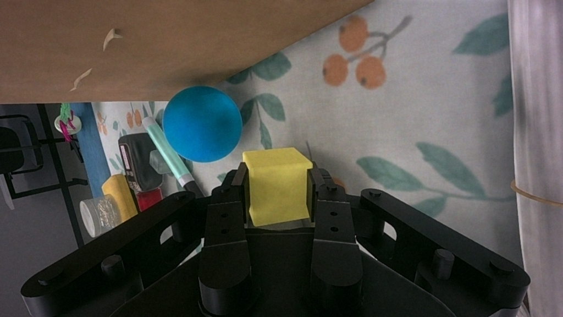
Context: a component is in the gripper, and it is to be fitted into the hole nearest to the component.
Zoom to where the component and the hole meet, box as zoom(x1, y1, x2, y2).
zoom(220, 150, 340, 270)
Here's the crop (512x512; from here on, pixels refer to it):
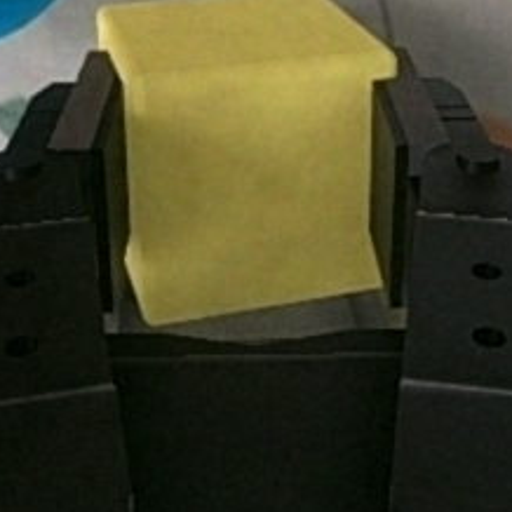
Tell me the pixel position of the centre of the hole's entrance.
(240, 270)
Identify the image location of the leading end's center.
(241, 249)
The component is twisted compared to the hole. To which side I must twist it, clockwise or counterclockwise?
Clockwise
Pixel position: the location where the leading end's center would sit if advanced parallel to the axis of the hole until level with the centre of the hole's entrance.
(241, 256)
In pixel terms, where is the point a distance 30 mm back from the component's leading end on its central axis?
(238, 65)
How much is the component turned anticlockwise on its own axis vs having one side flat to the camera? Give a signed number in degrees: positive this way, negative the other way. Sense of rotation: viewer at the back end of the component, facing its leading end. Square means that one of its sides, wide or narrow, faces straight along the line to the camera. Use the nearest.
15.0
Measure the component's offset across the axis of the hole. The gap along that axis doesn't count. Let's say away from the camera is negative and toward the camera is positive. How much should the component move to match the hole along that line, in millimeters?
+5 mm
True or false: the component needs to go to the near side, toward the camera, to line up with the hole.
True
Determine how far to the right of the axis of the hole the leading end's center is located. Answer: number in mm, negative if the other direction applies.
0
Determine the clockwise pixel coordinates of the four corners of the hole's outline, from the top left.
(117, 220), (347, 212), (392, 333), (101, 346)
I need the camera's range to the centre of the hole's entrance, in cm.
16.1 cm
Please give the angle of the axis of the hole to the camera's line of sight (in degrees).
62.1°
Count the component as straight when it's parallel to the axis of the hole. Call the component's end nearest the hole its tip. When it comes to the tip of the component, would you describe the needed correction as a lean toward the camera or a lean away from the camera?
Toward
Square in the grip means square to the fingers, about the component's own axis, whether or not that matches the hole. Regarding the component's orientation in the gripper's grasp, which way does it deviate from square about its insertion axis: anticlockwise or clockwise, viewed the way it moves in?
Anticlockwise
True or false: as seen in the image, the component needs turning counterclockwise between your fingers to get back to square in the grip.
False
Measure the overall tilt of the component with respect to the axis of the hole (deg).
2.4°
